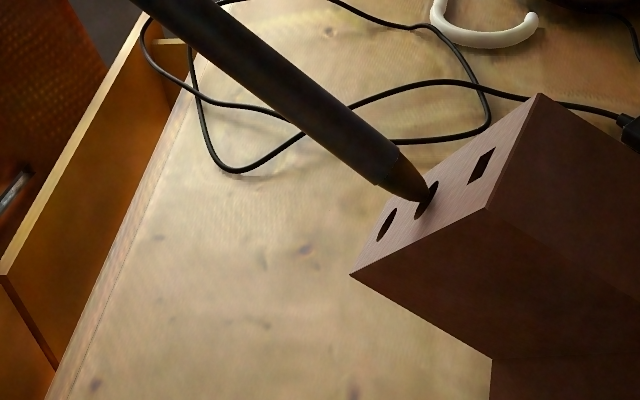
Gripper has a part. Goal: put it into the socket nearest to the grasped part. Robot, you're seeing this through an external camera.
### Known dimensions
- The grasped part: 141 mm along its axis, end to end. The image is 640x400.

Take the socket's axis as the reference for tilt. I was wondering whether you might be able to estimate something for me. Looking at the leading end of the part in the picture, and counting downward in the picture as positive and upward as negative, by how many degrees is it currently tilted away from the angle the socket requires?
+6.1°
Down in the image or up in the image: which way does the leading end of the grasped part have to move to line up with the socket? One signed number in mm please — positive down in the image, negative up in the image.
0.5
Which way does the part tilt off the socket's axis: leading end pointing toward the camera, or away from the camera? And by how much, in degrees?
Away, 12.9°
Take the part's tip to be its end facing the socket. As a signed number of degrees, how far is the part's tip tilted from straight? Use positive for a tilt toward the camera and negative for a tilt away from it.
-12.9°
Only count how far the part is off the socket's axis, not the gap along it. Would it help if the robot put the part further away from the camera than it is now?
Yes
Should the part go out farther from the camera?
Yes
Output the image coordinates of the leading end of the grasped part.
(426, 197)
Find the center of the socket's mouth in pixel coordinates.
(426, 200)
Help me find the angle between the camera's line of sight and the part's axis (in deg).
65.2°
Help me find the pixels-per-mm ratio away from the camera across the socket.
0.9
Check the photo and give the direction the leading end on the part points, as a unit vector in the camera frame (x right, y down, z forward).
[0.77, 0.56, 0.31]
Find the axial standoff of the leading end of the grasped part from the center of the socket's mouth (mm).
1.1 mm
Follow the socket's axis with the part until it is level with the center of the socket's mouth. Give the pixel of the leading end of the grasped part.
(430, 200)
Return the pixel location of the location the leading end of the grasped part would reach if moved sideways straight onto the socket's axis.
(422, 198)
